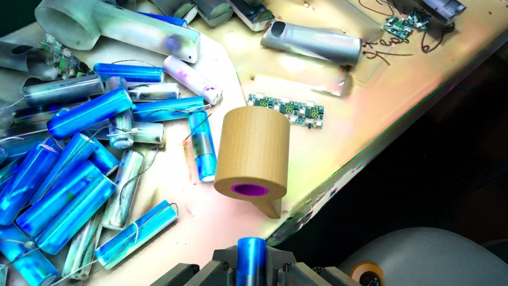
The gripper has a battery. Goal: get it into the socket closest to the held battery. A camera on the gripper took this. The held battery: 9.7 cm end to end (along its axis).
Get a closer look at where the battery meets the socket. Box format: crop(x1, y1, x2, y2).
crop(180, 146, 320, 286)
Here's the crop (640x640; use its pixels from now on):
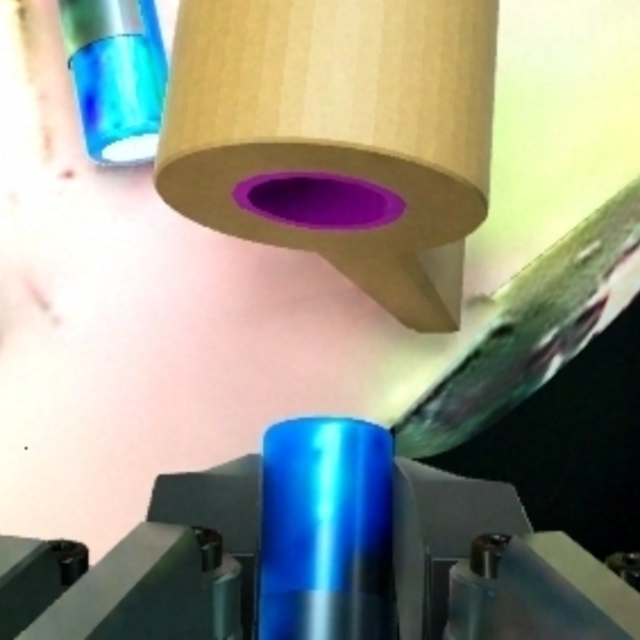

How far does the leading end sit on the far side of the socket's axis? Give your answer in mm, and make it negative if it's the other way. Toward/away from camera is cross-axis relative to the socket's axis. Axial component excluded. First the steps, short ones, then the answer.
Leading end at [328, 431], socket at [319, 203]
Gap along the axis ≈ 32.3 mm
Pushed straight in, it lands at [348, 206]
Its miss has a component of 0.6 px further from the camera
Scale that way ≈ 2.23 px/mm
Offset = 0.6 / 2.23 = 0.3 mm
So: 0.3

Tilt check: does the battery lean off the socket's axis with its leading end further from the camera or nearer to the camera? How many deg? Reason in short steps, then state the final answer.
If it were straight, the battery would be seen about 79° from end-on
It's seen about 76° from end-on
Its tail end leans 79 - 76 = 3° nearer to the camera, so its leading end points further from the camera
So: 3 deg further

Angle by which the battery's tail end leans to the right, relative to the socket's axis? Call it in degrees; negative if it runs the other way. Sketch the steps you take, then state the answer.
Leading end at [328, 431]
20 mm back along its center line: [324, 585]
If it were straight, that would be at [314, 586]
The difference has a component of 10.2 px to the right
At about 7.64 px/mm, that's 10.2 / 7.64 = 1.3 mm
Its tail end leans asin(1.3 / 20) = 4° that way, so its leading end points to the left
So: 4
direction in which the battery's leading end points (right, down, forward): [0.02, -0.87, 0.50]
